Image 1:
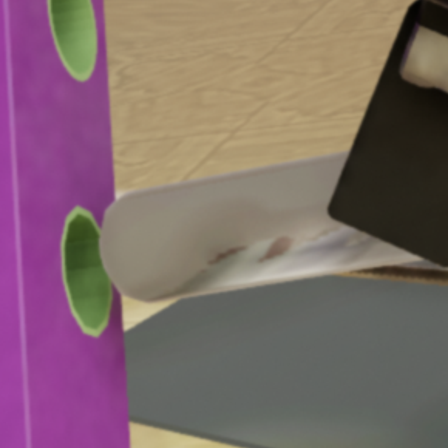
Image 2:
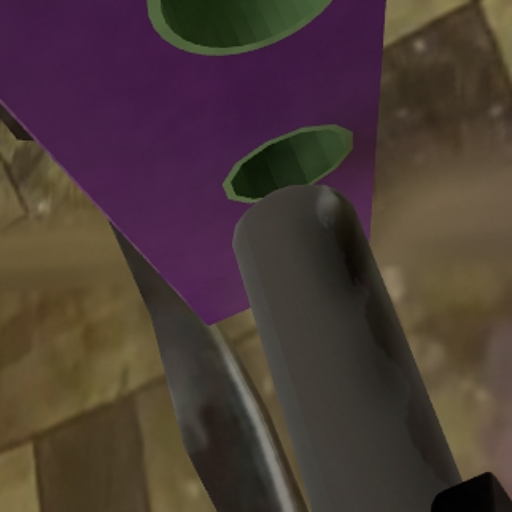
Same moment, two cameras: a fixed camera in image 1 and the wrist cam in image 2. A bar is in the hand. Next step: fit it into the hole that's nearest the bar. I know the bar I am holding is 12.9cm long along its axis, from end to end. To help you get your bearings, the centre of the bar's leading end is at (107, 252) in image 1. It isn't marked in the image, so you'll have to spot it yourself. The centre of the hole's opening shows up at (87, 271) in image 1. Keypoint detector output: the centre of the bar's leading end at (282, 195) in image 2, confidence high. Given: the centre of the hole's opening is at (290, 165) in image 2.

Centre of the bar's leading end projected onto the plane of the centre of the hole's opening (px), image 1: (79, 256)

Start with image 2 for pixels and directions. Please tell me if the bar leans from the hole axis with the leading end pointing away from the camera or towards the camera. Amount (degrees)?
Away, 1 deg

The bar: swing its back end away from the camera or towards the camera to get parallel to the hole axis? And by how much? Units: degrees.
Away, 1 deg

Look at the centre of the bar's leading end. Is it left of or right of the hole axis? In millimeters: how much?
Left, 3.0 mm
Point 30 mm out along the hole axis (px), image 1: (247, 249)
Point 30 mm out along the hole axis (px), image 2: (365, 336)

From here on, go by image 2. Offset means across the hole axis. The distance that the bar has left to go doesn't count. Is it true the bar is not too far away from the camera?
Yes

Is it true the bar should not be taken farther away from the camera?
No
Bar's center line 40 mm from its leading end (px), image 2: (373, 459)

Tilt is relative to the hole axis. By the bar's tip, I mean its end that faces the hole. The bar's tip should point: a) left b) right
a

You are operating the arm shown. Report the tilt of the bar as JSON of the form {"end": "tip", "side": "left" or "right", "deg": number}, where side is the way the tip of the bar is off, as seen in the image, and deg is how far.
{"end": "tip", "side": "right", "deg": 4}
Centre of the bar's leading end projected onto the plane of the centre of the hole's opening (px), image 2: (270, 167)
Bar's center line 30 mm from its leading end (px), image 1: (266, 226)
